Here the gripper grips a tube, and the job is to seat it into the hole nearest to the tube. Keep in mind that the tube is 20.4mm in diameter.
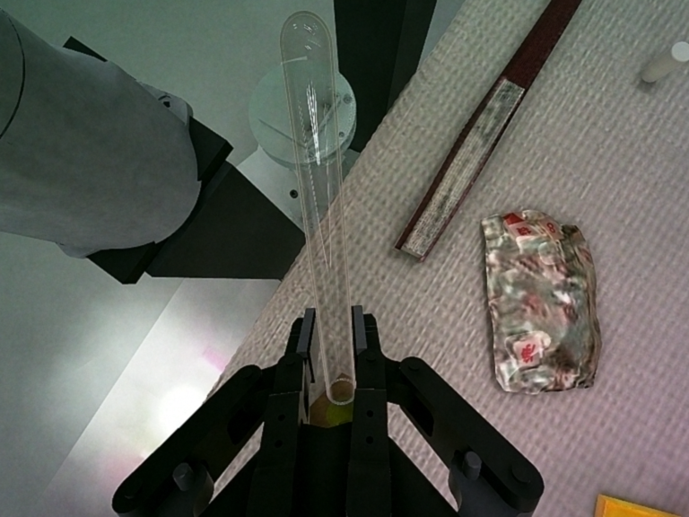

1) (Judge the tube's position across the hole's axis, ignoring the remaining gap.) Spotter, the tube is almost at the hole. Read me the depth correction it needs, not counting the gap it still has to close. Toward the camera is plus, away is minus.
+1.9 mm
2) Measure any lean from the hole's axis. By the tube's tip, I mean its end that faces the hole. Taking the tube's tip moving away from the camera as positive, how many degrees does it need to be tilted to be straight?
-4°
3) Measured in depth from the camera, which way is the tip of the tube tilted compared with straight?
Away from the camera
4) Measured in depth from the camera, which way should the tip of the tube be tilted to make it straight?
Toward the camera
